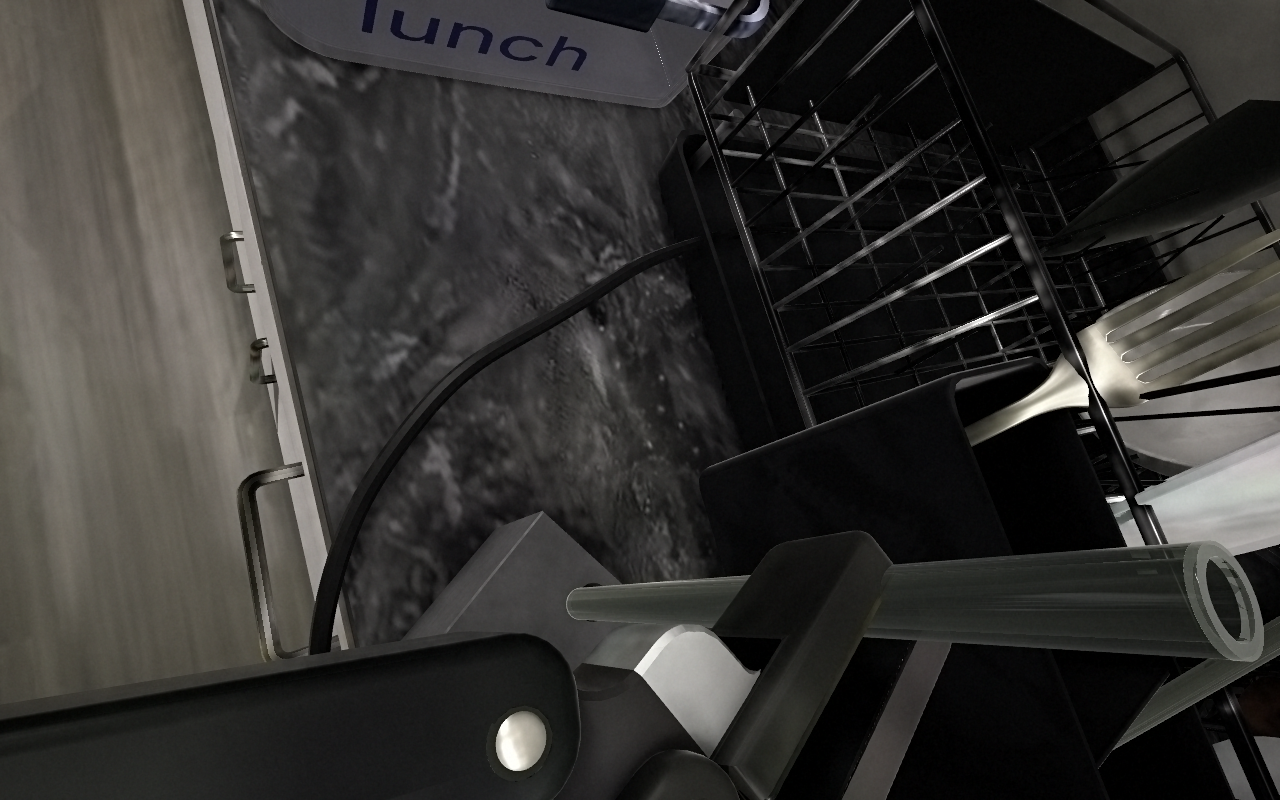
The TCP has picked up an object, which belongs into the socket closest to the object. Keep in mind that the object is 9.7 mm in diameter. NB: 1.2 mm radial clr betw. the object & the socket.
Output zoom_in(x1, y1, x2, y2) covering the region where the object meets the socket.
zoom_in(510, 530, 640, 660)
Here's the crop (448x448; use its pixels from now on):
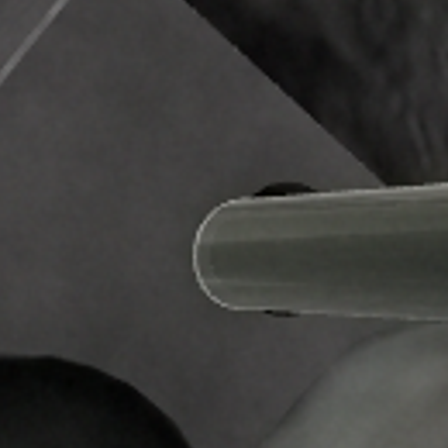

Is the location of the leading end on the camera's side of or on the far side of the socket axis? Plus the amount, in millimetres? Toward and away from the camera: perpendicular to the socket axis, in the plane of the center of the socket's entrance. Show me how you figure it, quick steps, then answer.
Leading end at (242, 253), socket at (287, 248)
Gap along the axis ≈ 2.2 mm
Pushed straight in, it lands at (233, 253)
Its miss has a component of 53.8 px towards the camera
Scale that way ≈ 9.54 px/mm
Offset = 53.8 / 9.54 = 5.6 mm
So: 5.6 mm to the camera's side

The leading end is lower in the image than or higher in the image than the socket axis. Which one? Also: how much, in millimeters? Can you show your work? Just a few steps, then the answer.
Leading end at (242, 253), socket at (287, 248)
Gap along the axis ≈ 2.2 mm
Pushed straight in, it lands at (233, 253)
Its miss has a component of 4.7 px down in the image
Scale that way ≈ 11.1 px/mm
Offset = 4.7 / 11.1 = 0.4 mm
So: 0.4 mm lower

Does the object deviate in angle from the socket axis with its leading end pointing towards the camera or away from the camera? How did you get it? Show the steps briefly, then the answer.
If it were straight, the object would be seen about 24° from end-on
It's seen about 20° from end-on
Its tail end leans 24 - 20 = 4° towards the camera, so its leading end points away from the camera
So: Away
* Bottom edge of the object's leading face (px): (241, 309)
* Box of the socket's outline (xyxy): [229, 182, 343, 316]
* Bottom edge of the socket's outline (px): (285, 316)
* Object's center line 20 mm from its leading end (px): (324, 252)
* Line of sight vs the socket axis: 25°
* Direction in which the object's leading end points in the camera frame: [-0.44, 0.31, 0.85]
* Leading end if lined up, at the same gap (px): (297, 248)
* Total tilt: 4°
